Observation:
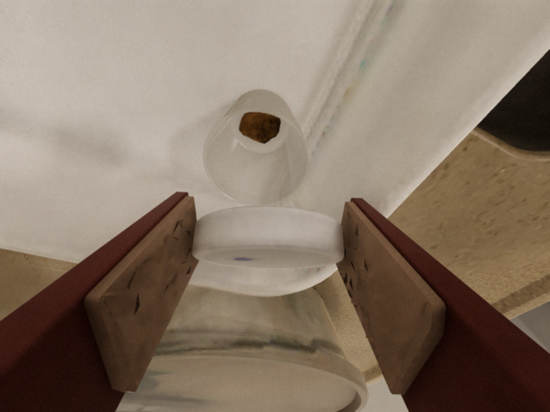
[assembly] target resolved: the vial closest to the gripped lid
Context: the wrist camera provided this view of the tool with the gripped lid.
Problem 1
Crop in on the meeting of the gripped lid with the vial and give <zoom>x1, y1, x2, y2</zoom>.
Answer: <zoom>130, 70, 470, 410</zoom>
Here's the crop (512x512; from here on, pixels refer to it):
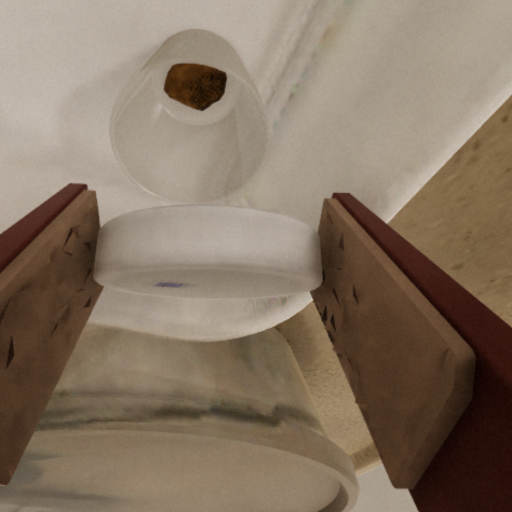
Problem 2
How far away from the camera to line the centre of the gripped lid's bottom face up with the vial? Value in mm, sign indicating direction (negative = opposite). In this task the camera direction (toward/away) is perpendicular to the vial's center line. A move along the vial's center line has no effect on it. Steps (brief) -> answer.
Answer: Leading end at (209, 243), vial at (190, 143)
Gap along the axis ≈ 24.7 mm
Pushed straight on, it lands at (209, 179)
Its miss has a component of 35.2 px farther from the camera
Scale that way ≈ 3.41 px/mm
Offset = 35.2 / 3.41 = 10.3 mm
Answer: -10.3
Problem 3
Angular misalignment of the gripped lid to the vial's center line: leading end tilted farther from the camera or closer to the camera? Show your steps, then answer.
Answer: If it were straight, the gripped lid would be seen about 43° from end-on
It's seen about 74° from end-on
Its back end leans 74 - 43 = 31° farther from the camera, so its leading end points closer to the camera
Answer: closer
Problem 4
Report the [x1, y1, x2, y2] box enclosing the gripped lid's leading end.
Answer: [98, 202, 319, 265]
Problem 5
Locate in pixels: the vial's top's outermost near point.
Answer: (193, 57)
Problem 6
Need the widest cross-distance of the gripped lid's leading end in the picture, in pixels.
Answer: 221
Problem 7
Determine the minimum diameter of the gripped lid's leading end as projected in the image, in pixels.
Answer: 62
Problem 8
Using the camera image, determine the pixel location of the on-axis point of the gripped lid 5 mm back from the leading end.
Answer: (209, 267)
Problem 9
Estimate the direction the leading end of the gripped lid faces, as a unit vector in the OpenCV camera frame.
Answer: [0.02, -0.92, 0.38]
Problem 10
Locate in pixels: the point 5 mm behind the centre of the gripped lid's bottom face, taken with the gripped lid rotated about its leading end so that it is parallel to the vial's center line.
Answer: (209, 261)
